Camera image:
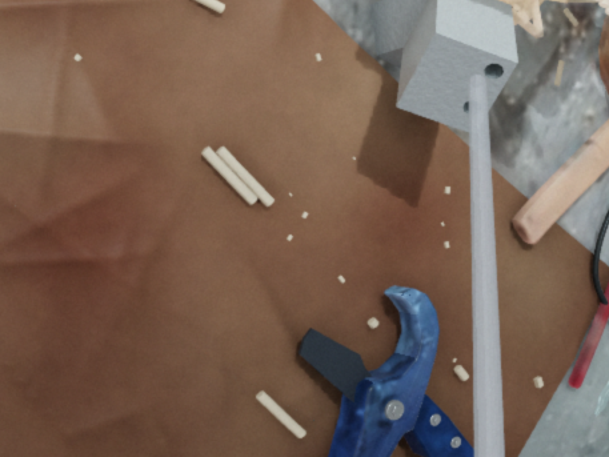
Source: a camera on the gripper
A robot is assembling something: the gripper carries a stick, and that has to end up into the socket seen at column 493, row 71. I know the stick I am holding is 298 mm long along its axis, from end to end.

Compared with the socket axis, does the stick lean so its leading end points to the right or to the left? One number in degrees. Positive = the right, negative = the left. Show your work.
Leading end at [477, 81]
50 mm back along its center line: [480, 169]
If it were straight, that would be at [479, 168]
The difference has a component of 1.0 px to the right
At about 3.01 px/mm, that's 1.0 / 3.01 = 0.3 mm
Its back end leans asin(0.3 / 50) = 0° that way
Answer: 0
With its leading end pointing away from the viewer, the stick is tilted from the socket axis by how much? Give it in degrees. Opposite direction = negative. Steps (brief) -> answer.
If it were straight, the stick would be seen about 36° from end-on
It's seen about 37° from end-on
Its back end leans 37 - 36 = 1° away from the viewer, so its leading end points toward the viewer
Answer: -1
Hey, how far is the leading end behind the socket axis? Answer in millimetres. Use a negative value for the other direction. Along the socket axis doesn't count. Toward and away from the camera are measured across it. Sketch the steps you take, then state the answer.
Leading end at [477, 81], socket at [493, 71]
Gap along the axis ≈ 11.2 mm
Pushed straight in, it lands at [476, 65]
Its miss has a component of 7.0 px toward the viewer
Scale that way ≈ 2.01 px/mm
Offset = 7.0 / 2.01 = 3.5 mm
Answer: -3.5
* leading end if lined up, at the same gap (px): [494, 87]
